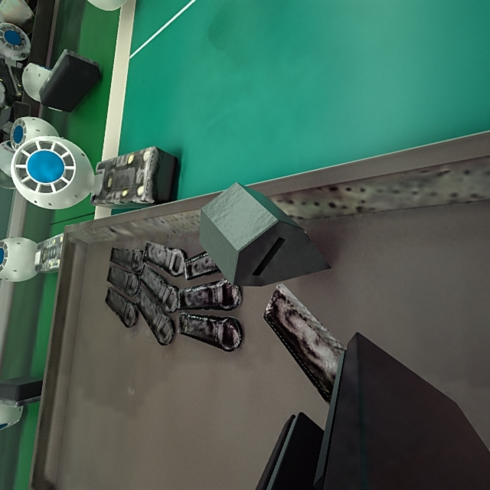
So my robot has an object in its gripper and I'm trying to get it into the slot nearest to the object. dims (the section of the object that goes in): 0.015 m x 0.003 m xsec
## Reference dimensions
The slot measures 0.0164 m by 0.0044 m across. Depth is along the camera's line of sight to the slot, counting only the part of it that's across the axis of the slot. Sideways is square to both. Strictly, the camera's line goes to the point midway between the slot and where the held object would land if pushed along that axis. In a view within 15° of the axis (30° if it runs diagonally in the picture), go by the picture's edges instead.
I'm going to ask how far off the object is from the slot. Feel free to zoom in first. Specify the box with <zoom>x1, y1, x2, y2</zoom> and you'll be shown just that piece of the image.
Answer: <zoom>160, 220, 350, 410</zoom>
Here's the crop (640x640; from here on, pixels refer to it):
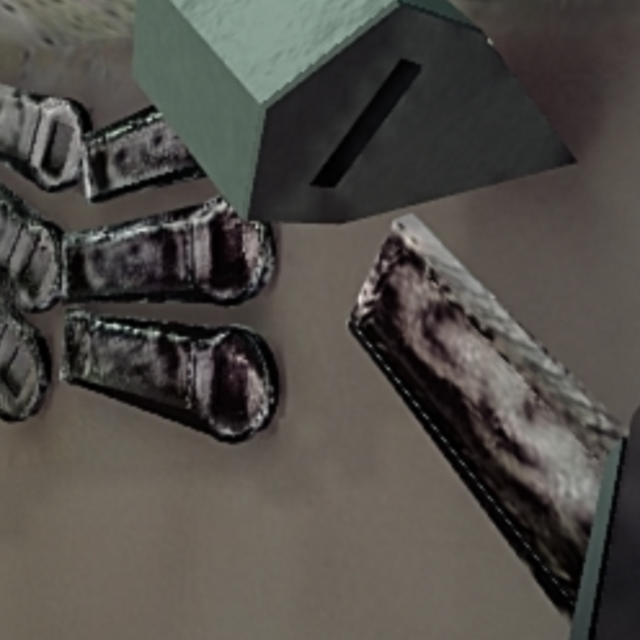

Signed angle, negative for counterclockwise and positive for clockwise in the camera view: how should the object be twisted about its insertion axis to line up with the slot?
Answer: 21.9°

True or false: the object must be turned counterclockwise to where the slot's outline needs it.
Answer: False

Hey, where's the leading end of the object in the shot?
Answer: [377, 271]

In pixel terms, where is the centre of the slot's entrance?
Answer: [366, 126]

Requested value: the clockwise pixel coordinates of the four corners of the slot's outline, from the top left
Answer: [400, 58], [425, 65], [334, 187], [308, 185]

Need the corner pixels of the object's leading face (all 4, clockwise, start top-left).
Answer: [390, 220], [415, 211], [366, 316], [343, 326]

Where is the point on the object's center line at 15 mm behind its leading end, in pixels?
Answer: [486, 397]

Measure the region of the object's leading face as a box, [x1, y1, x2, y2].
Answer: [343, 211, 415, 326]

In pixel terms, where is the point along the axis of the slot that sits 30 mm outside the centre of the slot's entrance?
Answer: [581, 352]

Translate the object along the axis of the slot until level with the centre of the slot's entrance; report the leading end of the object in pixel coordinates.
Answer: [301, 180]

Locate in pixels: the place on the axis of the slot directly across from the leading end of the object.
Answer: [447, 211]
